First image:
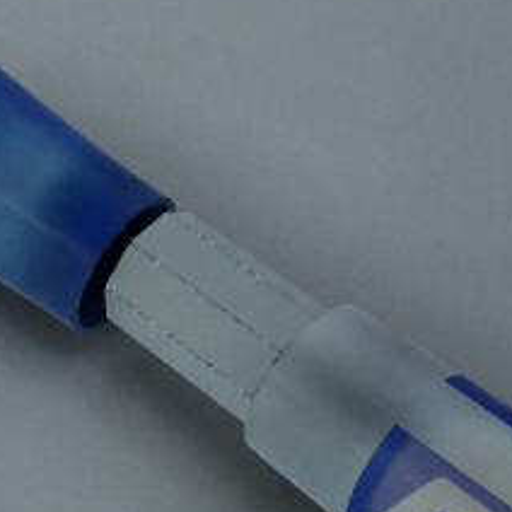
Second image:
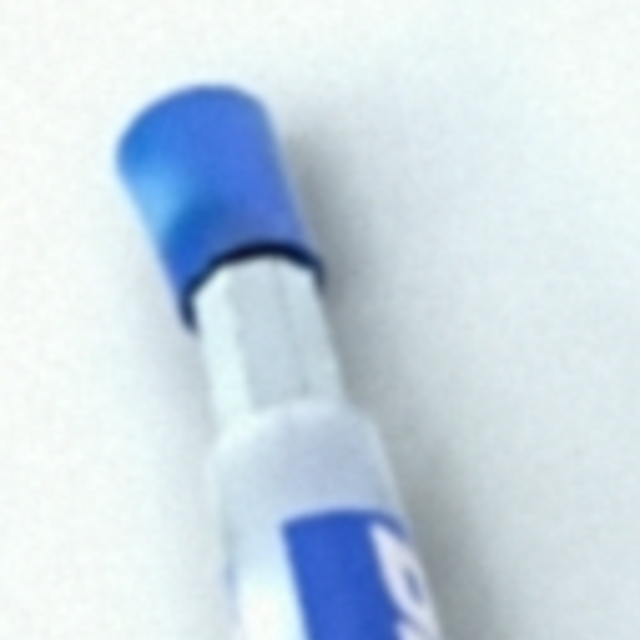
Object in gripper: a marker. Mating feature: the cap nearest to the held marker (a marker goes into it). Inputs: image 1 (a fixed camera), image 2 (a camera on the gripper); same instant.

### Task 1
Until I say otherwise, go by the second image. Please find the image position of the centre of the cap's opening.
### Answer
(252, 293)

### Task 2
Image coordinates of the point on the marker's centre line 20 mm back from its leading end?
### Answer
(293, 461)

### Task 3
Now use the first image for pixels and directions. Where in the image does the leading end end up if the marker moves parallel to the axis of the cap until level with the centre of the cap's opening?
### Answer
(131, 253)

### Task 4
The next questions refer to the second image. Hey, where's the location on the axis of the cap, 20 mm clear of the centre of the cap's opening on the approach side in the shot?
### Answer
(311, 445)

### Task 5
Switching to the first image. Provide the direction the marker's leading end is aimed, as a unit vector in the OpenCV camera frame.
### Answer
[-0.66, -0.52, 0.53]

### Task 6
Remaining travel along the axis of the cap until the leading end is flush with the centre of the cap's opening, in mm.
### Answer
2.1 mm

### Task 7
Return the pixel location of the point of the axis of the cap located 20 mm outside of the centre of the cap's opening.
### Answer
(294, 383)

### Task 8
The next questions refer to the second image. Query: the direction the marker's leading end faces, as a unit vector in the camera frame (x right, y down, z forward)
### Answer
[-0.21, -0.81, 0.54]

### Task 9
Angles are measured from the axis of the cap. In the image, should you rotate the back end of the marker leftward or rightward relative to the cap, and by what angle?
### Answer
Rightward, 6°

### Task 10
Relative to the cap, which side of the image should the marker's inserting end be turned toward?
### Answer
Left

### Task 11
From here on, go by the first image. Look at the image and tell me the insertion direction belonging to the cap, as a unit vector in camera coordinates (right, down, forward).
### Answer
[-0.73, -0.52, 0.45]

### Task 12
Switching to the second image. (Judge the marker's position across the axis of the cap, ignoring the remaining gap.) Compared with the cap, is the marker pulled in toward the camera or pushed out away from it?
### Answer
Pulled in

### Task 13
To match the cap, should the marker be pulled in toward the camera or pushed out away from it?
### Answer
Pushed out

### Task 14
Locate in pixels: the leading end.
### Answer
(254, 299)

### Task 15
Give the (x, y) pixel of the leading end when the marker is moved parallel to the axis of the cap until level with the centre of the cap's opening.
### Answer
(249, 284)

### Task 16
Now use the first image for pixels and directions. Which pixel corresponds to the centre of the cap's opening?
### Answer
(125, 266)

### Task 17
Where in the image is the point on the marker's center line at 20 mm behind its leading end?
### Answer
(312, 384)

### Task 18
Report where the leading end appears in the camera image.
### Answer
(149, 265)
